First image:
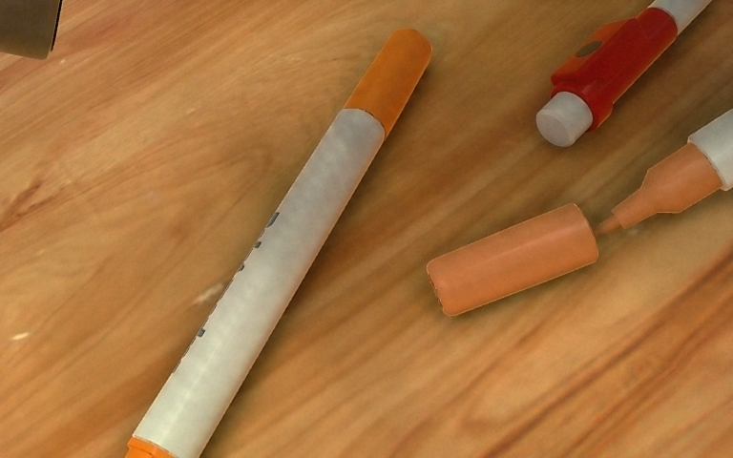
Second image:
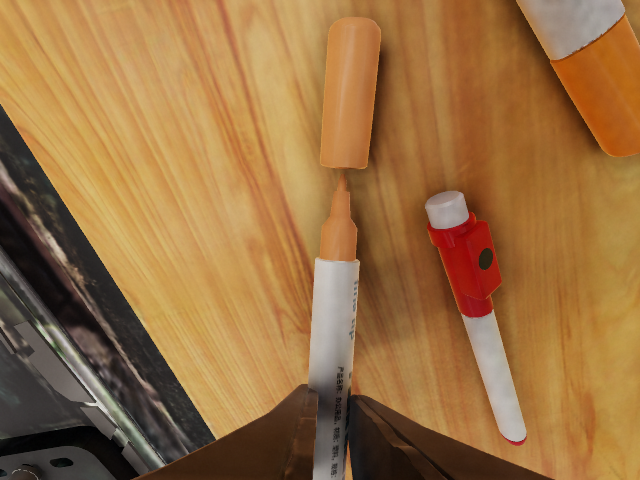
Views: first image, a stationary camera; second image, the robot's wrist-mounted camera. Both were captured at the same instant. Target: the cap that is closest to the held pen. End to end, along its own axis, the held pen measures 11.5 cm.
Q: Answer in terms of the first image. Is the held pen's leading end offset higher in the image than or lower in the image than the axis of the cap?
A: lower
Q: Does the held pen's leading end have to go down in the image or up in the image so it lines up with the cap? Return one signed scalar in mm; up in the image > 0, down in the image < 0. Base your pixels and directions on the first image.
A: 1
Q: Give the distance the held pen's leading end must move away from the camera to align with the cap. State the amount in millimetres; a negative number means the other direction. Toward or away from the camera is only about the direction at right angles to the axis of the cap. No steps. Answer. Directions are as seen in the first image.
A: -2
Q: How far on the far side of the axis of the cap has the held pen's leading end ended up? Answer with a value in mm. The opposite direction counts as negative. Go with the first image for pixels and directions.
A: 2
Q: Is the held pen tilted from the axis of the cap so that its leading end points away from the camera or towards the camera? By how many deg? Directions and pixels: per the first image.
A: away, 15.9°
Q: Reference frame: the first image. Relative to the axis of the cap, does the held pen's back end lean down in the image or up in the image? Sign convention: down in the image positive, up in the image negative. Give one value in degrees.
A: -10.8
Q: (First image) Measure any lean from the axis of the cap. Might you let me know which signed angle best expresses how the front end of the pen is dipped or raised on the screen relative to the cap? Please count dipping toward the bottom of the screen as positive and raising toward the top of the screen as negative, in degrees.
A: +10.8°
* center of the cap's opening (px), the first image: (584, 232)
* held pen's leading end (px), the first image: (595, 233)
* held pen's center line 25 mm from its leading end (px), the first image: (710, 161)
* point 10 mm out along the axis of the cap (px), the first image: (631, 213)
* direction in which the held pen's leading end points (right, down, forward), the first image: [-0.80, 0.55, 0.24]
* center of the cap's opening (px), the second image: (343, 166)
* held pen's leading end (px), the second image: (342, 174)
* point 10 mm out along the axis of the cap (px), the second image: (340, 202)
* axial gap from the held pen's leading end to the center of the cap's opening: 2 mm
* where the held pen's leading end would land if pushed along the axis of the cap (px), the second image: (343, 165)
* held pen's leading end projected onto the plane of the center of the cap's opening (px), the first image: (583, 238)
